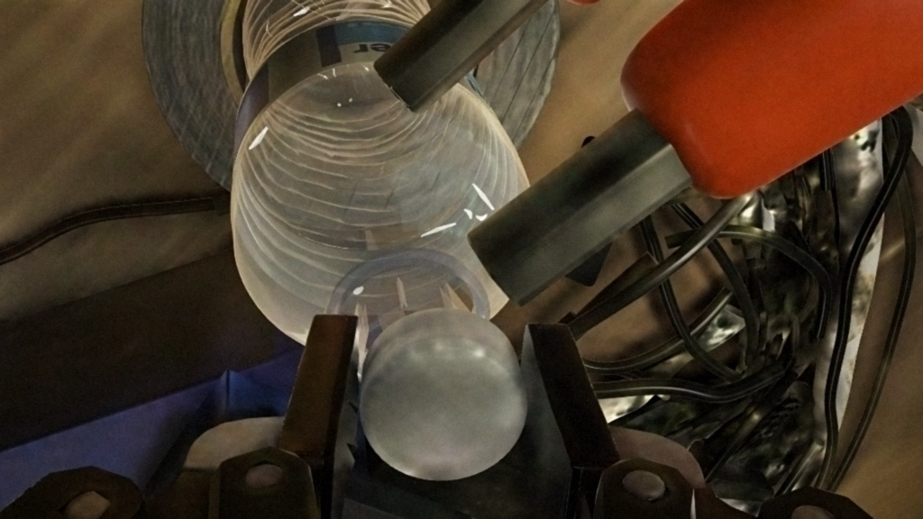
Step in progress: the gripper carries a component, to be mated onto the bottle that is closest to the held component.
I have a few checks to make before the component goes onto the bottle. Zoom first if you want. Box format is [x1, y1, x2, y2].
[290, 230, 540, 480]
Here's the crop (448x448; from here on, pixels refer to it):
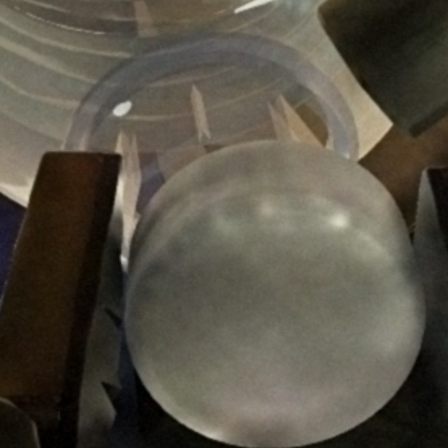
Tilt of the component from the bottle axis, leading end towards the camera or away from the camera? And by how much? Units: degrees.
away, 7°
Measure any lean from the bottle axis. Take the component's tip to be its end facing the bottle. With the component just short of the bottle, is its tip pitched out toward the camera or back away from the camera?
Back away from the camera
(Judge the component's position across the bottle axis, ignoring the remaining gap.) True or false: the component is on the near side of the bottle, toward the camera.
False
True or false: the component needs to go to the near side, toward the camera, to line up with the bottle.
True
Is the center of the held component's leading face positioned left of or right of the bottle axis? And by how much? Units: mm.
right, 3 mm
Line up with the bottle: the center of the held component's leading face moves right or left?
left
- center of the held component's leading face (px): [270, 266]
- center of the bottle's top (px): [224, 222]
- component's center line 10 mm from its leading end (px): [274, 330]
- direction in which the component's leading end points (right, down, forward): [-0.05, -0.44, 0.90]
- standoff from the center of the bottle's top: 5 mm
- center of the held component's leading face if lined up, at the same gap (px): [231, 254]
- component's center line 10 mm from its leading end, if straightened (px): [287, 339]
